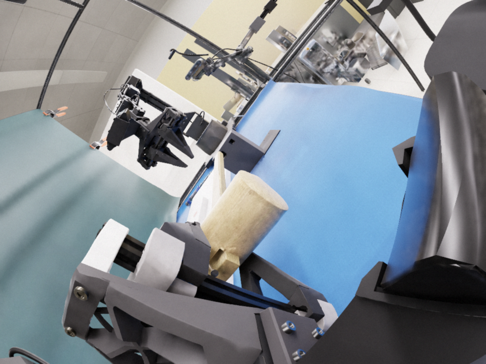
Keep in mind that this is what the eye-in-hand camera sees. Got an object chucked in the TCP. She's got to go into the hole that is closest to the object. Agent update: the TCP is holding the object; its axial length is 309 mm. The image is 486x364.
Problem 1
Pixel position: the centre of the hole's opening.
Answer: (222, 155)

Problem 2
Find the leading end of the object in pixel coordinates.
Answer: (219, 155)

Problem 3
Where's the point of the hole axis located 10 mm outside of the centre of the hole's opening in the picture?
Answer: (221, 157)

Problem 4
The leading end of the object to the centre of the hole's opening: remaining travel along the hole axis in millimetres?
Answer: Unclear at this size: about 0 to 41 mm. A closer look would settle it.

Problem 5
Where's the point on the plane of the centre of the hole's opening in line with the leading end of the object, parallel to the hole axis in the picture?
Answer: (219, 151)

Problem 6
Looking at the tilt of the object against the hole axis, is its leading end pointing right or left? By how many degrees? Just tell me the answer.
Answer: left, 3°

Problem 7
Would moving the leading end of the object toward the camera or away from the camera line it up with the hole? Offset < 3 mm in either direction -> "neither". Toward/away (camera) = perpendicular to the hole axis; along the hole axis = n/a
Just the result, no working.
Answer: away

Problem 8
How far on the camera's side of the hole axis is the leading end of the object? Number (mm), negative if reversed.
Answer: +9

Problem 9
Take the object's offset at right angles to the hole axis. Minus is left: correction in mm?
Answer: 6 mm

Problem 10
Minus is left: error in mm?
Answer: -6 mm

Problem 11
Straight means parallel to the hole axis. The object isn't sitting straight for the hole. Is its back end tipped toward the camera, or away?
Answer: Toward

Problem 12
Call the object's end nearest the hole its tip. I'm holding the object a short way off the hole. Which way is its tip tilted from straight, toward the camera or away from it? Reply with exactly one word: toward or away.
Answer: away
